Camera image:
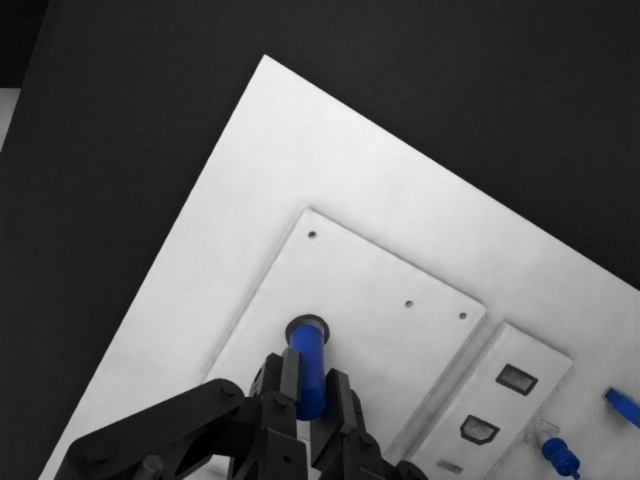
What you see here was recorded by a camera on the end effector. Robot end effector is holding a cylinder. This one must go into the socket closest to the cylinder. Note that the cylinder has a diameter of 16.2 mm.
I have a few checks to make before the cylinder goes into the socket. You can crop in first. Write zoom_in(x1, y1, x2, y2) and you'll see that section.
zoom_in(240, 300, 370, 430)
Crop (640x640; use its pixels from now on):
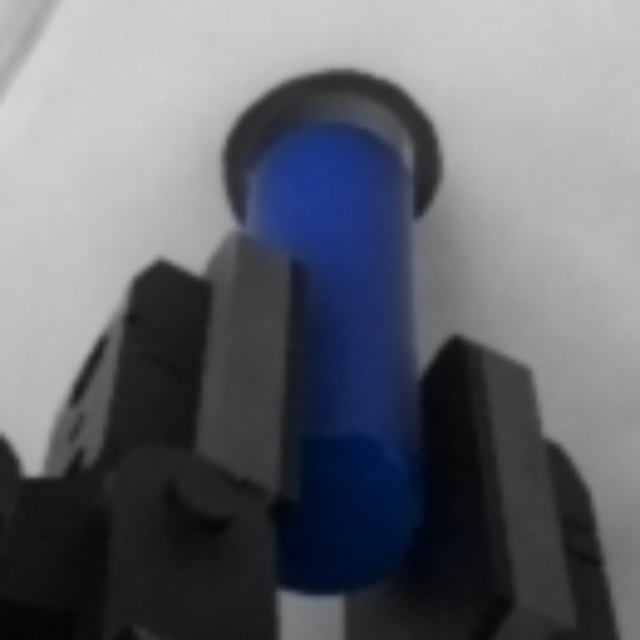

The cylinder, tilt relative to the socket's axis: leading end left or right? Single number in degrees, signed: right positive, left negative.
7

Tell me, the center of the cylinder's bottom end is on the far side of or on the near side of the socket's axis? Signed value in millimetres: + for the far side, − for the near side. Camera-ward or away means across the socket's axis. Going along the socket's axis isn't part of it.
0.4

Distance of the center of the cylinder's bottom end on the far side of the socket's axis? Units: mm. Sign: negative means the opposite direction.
0.4

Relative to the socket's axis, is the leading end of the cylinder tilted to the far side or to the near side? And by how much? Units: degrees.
0 degrees

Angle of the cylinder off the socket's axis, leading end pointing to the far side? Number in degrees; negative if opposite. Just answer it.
0

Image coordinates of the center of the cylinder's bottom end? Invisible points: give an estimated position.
(331, 192)

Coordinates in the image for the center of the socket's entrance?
(330, 169)

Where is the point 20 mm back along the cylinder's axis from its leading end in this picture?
(327, 308)

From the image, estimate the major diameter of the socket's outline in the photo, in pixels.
171

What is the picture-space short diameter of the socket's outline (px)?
151

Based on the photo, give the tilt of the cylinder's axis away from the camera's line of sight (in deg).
31

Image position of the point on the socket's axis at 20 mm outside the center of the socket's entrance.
(352, 273)

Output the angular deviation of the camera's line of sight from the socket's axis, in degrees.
29

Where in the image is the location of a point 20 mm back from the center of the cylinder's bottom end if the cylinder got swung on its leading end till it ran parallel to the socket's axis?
(353, 301)

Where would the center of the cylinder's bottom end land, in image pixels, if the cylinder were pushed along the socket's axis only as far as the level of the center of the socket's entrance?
(327, 173)
